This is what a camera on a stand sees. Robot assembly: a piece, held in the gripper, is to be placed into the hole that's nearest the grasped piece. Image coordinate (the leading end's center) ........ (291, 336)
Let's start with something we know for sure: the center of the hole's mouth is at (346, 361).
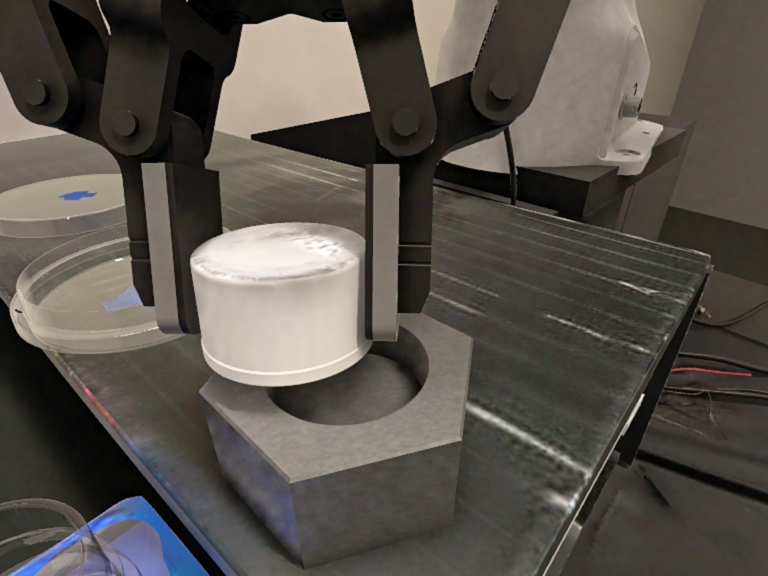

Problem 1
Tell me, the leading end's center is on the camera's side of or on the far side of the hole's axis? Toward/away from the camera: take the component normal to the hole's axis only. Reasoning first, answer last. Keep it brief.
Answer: Leading end at (291, 336), hole at (346, 361)
Gap along the axis ≈ 7.7 mm
Pushed straight in, it lands at (295, 360)
Its miss has a component of 7.2 px away from the camera
Scale that way ≈ 2.53 px/mm
Offset = 7.2 / 2.53 = 2.8 mm
Answer: far side
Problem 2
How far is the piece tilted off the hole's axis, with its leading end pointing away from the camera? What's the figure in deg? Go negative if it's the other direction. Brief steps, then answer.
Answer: If it were straight, the piece would be seen about 54° from end-on
It's seen about 60° from end-on
Its back end leans 60 - 54 = 6° away from the camera, so its leading end points towards the camera
Answer: -6
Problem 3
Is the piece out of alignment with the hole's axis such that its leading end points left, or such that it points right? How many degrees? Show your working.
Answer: Leading end at (291, 336)
20 mm back along its center line: (284, 260)
If it were straight, that would be at (281, 264)
The difference has a component of 2.3 px right
At about 4.54 px/mm, that's 2.3 / 4.54 = 0.5 mm
Its back end leans asin(0.5 / 20) = 1° that way, so its leading end points left
Answer: 1° left
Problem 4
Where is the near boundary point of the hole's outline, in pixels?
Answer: (357, 424)
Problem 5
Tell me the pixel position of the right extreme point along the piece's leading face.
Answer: (373, 328)
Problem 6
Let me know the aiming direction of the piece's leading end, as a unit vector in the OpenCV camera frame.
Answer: [0.00, 0.91, 0.42]
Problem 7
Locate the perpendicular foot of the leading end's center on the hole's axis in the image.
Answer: (344, 337)
